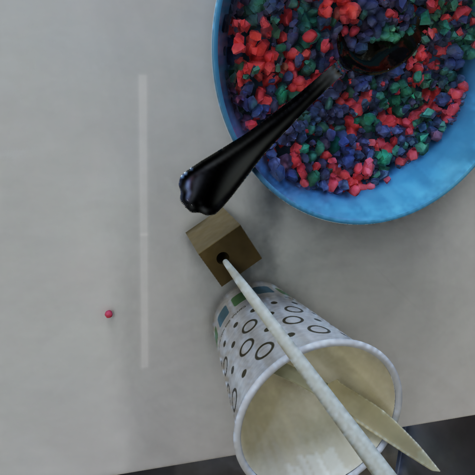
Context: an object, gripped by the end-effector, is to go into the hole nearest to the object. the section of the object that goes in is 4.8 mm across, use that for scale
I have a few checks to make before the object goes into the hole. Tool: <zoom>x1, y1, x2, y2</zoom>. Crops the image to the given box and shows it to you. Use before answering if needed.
<zoom>190, 210, 290, 310</zoom>
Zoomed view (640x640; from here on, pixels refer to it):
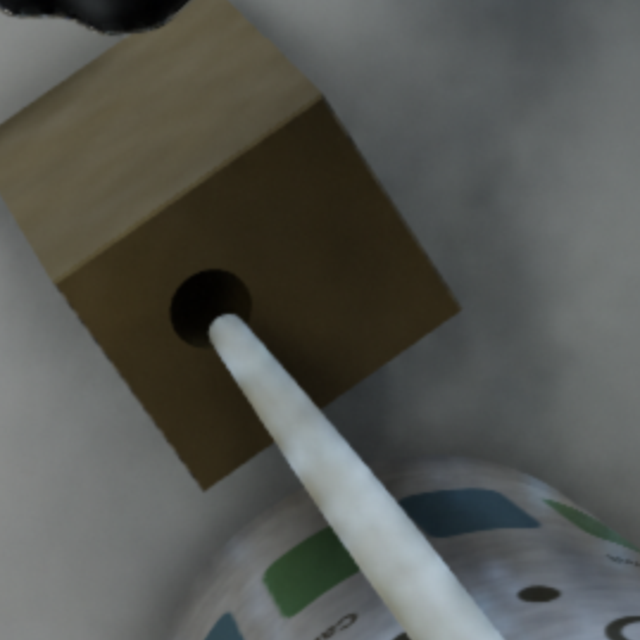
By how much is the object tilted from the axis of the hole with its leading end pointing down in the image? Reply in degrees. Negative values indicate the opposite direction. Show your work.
Leading end at (225,330)
50 mm back along its center line: (399,562)
If it were straight, that would be at (393,563)
The difference has a component of 0.5 px up in the image
At about 12.52 px/mm, that's 0.5 / 12.52 = 0.0 mm
Its rear end leans asin(0.0 / 50) = 0° that way
So: 0
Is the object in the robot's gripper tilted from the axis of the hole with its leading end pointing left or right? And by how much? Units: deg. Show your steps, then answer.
Leading end at (225,330)
50 mm back along its center line: (399,562)
If it were straight, that would be at (393,563)
The difference has a component of 5.1 px right
At about 13.19 px/mm, that's 5.1 / 13.19 = 0.4 mm
Its rear end leans asin(0.4 / 50) = 0° that way
So: 0°
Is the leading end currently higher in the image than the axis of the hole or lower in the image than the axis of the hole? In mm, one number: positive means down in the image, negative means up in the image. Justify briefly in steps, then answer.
Leading end at (225,330), hole at (210,309)
Gap along the axis ≈ 2.2 mm
Pushed straight in, it lands at (219,321)
Its miss has a component of 13.6 px down in the image
Scale that way ≈ 10.6 px/mm
Offset = 13.6 / 10.6 = 1.3 mm
So: 1.3
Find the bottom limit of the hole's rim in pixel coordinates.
(211,348)
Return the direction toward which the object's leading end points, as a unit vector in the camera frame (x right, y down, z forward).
[-0.28, -0.29, 0.92]
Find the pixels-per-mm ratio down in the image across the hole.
10.6
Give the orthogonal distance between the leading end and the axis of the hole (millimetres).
1.5
